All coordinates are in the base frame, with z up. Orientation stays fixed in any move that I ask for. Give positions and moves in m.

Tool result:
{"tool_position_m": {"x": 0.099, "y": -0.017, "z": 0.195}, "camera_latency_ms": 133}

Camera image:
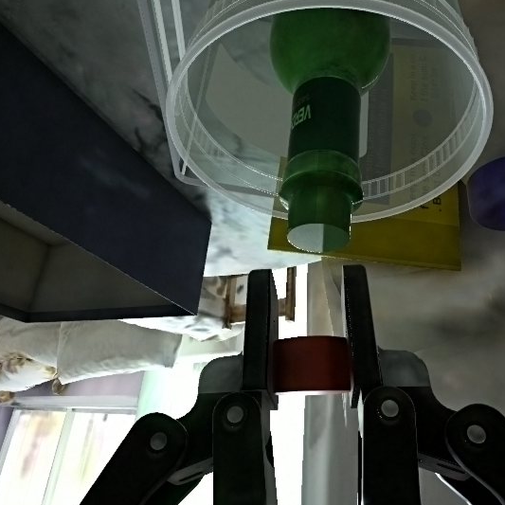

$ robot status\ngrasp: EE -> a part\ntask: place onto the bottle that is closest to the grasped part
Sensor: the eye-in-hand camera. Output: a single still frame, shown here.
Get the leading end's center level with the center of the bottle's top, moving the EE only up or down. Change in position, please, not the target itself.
{"x": 0.000, "y": 0.000, "z": -0.033}

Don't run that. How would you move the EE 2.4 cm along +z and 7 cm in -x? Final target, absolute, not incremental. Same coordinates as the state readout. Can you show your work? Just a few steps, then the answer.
Now at {"x": 0.099, "y": -0.017, "z": 0.195}
Move by {"x": -0.070, "y": 0.000, "z": 0.024}
x: 0.099 - 0.070 = 0.029
y: -0.017 + 0.000 = -0.017
z: 0.195 + 0.024 = 0.219
So: {"x": 0.029, "y": -0.017, "z": 0.219}
